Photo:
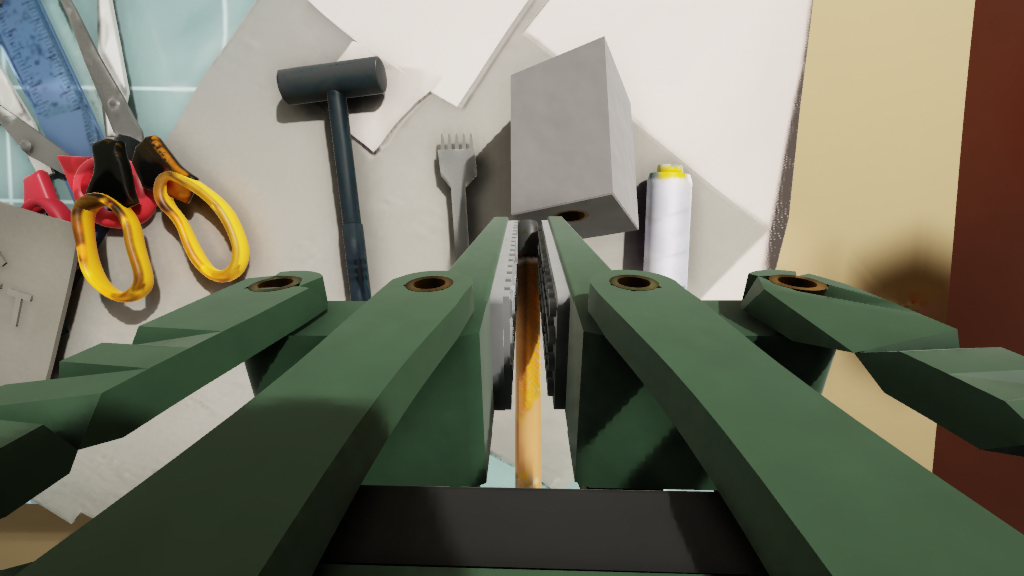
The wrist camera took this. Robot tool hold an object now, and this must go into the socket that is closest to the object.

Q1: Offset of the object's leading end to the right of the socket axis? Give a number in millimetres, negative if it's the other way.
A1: -15.4

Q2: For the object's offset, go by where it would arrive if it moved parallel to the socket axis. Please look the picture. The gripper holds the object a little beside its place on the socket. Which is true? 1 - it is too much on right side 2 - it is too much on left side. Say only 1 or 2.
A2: 2

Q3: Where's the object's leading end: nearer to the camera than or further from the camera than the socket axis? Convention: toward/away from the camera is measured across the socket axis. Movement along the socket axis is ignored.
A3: nearer

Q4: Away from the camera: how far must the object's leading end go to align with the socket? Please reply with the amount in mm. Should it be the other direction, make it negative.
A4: 15.1

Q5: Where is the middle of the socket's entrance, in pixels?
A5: x=570, y=216

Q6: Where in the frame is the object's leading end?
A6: x=527, y=222

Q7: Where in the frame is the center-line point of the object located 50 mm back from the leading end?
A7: x=527, y=371

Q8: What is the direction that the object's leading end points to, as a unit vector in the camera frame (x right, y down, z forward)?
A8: [0.01, -0.98, 0.18]

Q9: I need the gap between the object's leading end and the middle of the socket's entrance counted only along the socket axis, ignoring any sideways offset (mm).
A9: 7.2 mm

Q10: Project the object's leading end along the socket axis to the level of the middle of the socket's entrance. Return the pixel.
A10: x=527, y=202

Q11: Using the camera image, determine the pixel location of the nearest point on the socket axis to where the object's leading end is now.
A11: x=570, y=234

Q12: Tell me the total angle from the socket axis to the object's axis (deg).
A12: 1°
